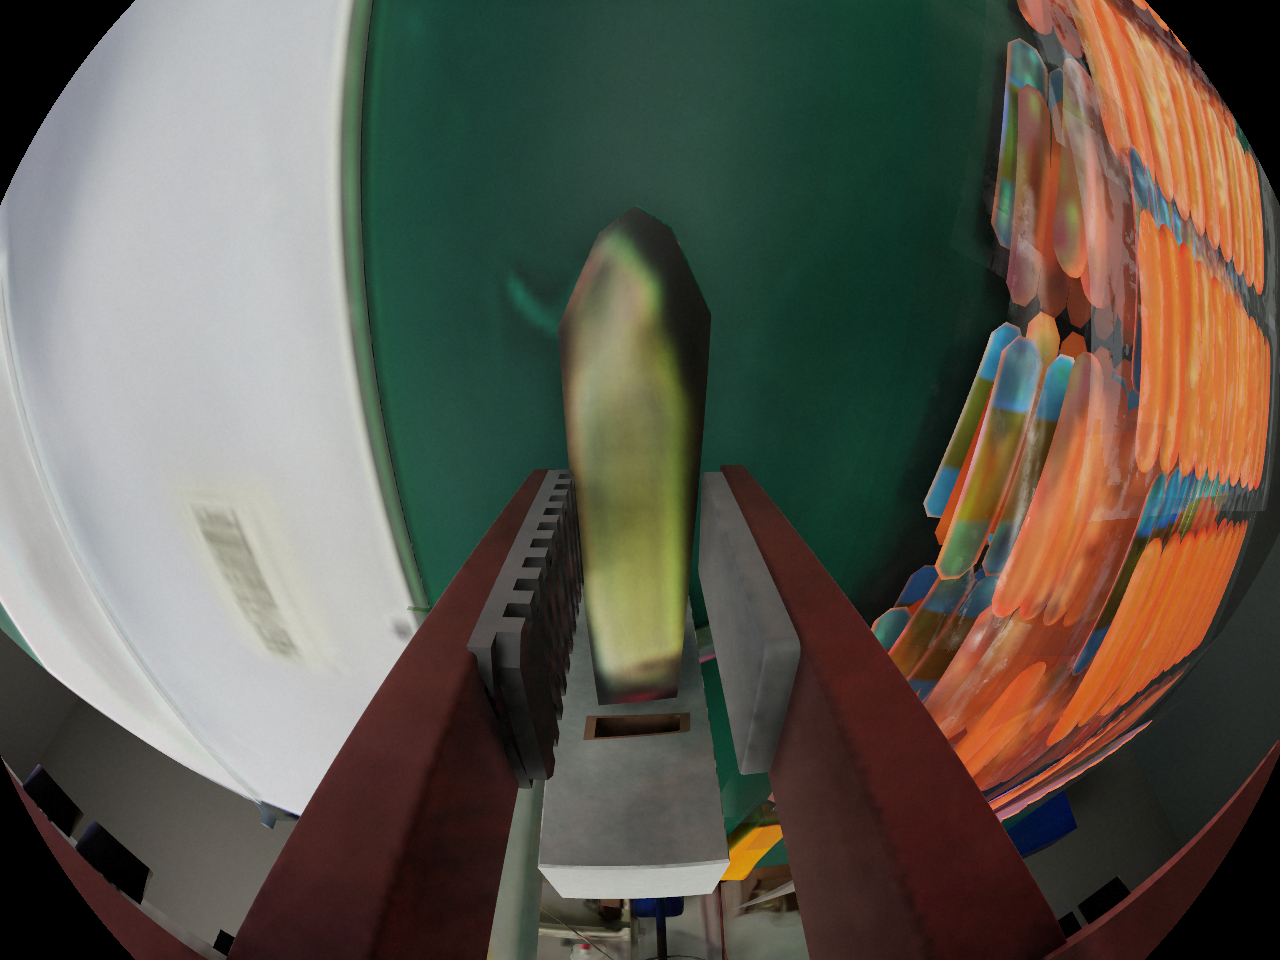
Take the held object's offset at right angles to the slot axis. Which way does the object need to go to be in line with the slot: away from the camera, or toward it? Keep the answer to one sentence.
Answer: It needs to go toward the camera.

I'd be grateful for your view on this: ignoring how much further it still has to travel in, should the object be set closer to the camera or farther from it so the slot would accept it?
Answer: closer
